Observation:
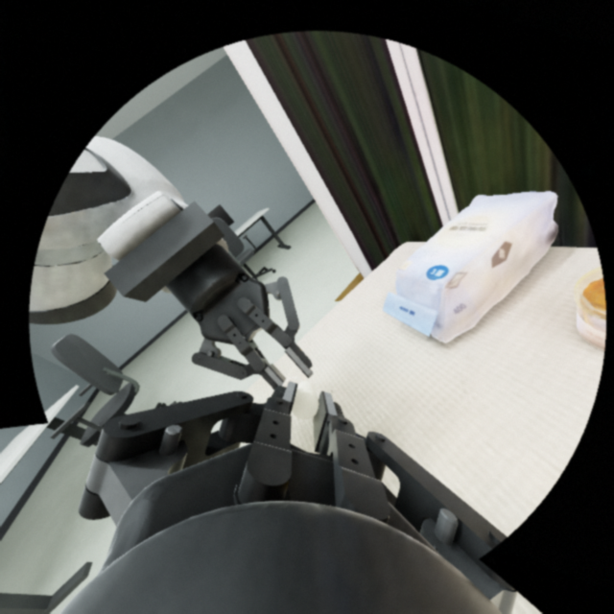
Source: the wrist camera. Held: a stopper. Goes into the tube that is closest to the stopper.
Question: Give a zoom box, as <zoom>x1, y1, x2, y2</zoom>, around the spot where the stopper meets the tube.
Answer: <zoom>260, 330, 360, 430</zoom>
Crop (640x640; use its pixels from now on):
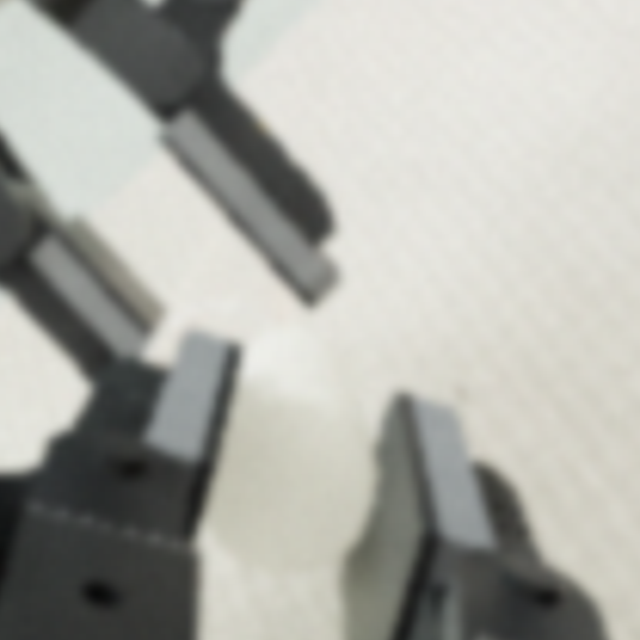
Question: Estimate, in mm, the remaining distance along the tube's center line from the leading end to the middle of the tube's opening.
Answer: Hard to tell from nearly end-on: roughly 0 to 13 mm. A side view would help.
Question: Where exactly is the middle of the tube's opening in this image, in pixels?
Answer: (218, 382)
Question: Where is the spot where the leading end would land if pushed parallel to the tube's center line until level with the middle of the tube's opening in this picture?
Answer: (291, 387)
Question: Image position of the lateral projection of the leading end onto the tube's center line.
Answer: (217, 386)
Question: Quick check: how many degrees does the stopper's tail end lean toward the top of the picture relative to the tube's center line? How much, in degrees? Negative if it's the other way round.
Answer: -6.1
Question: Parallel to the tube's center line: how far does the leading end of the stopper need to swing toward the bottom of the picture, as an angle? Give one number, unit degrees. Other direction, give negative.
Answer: 6.1
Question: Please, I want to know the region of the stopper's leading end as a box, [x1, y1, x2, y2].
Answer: [226, 325, 356, 458]
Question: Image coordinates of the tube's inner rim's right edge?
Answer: (288, 382)
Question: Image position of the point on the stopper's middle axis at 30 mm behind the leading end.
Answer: (287, 485)
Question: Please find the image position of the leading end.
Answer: (291, 391)
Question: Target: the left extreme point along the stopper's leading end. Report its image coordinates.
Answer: (226, 391)
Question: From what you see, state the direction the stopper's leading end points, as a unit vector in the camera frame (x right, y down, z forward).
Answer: [0.01, 0.05, 1.00]
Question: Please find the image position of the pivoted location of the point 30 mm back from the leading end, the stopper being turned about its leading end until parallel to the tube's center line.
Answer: (290, 453)
